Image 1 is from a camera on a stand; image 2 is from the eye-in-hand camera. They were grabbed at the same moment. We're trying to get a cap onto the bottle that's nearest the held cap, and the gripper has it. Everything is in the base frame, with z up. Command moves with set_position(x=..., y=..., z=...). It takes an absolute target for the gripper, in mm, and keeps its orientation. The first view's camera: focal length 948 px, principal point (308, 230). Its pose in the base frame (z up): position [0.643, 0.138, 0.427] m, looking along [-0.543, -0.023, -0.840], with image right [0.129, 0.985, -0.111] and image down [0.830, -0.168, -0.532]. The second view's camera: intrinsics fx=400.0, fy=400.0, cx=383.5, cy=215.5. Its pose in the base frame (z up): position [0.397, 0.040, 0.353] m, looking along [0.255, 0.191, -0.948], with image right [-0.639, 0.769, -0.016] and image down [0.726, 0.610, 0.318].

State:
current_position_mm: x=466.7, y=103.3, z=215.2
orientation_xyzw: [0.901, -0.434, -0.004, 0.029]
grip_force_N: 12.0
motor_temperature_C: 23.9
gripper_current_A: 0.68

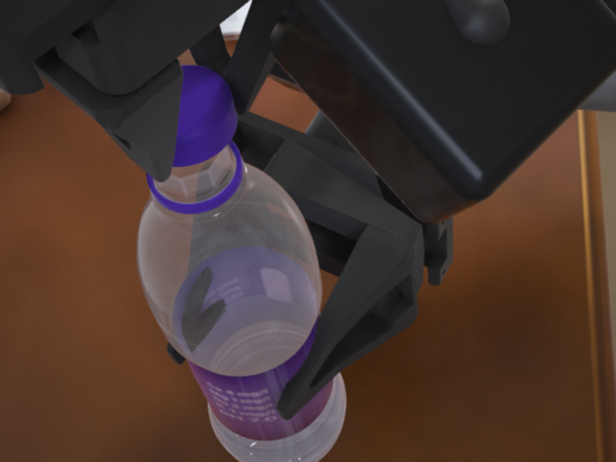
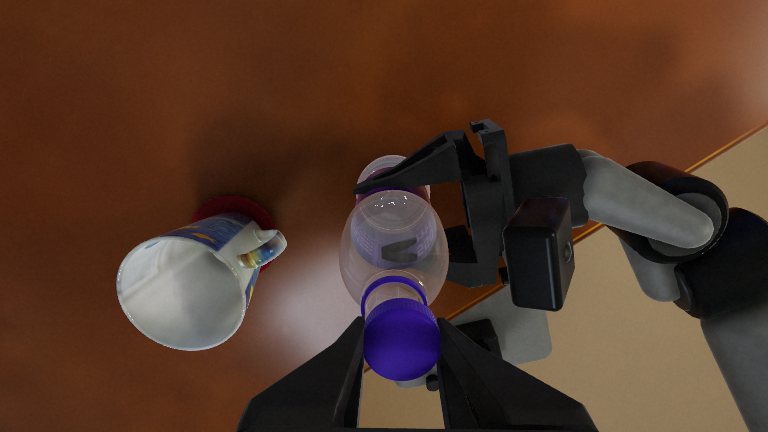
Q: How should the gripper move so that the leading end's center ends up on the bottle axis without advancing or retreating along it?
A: set_position(x=468.4, y=101.4, z=215.2)

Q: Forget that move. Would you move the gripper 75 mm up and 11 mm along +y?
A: set_position(x=466.7, y=114.3, z=290.2)
